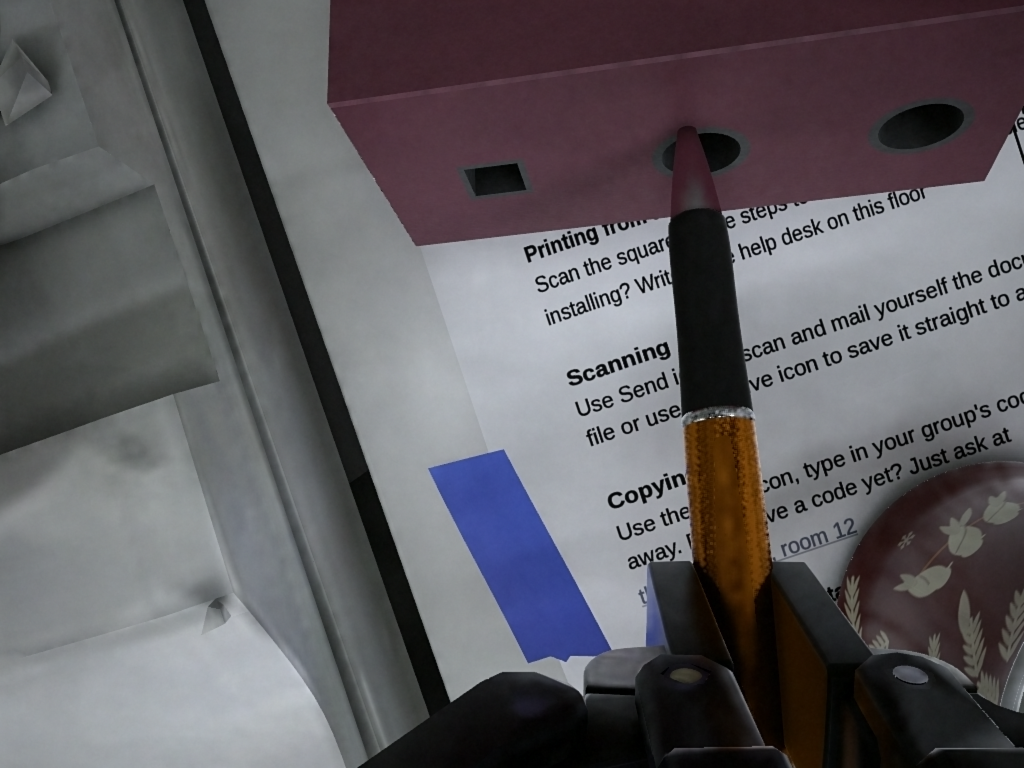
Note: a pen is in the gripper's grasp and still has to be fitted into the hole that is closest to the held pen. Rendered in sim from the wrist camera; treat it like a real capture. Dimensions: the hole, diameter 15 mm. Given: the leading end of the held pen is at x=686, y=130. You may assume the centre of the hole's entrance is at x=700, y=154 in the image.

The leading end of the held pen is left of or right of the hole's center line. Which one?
left
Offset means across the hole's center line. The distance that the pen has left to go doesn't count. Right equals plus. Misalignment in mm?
-2.1 mm
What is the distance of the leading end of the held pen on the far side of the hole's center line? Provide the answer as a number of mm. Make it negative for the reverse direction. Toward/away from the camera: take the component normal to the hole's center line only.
-10.1
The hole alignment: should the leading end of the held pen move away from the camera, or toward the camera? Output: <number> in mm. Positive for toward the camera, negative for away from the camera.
-10.1
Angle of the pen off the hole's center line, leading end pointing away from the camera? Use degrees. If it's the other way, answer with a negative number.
-1.4
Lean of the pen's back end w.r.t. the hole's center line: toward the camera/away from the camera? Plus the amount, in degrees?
away, 1.4°
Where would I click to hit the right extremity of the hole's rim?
x=740, y=148
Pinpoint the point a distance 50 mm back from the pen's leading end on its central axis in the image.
x=714, y=390
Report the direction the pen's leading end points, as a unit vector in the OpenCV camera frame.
[-0.04, -0.95, 0.30]
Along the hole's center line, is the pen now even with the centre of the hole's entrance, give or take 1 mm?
yes
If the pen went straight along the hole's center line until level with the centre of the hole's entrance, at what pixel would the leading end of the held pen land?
x=686, y=127
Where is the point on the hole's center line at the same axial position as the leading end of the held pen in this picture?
x=701, y=157
